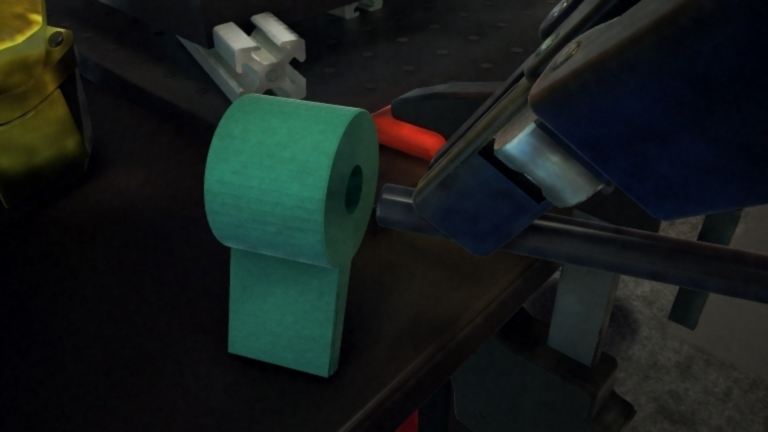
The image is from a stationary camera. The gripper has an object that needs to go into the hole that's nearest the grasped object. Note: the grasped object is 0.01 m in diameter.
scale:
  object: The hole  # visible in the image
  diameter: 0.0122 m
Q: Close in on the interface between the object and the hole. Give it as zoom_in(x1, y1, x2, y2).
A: zoom_in(310, 140, 430, 260)
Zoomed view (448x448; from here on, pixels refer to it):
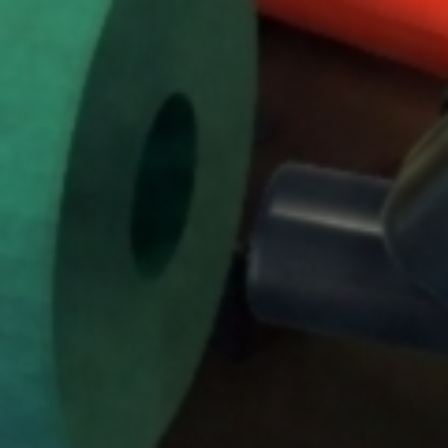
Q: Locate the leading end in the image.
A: x=269, y=240
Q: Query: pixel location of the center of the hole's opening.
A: x=165, y=187
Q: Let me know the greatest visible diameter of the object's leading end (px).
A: 161 px
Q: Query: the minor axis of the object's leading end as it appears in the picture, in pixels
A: 38 px
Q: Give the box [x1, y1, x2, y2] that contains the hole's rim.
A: [131, 91, 197, 281]
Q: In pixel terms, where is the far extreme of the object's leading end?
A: x=288, y=243
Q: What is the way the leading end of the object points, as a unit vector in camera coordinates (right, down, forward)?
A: [-0.95, -0.19, 0.23]
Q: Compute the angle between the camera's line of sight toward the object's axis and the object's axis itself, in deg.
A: 76°
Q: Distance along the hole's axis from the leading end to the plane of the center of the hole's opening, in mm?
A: 7.7 mm
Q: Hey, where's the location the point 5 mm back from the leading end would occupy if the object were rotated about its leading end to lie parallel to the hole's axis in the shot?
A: x=347, y=254
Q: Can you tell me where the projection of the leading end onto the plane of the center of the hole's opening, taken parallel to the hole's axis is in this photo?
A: x=152, y=219
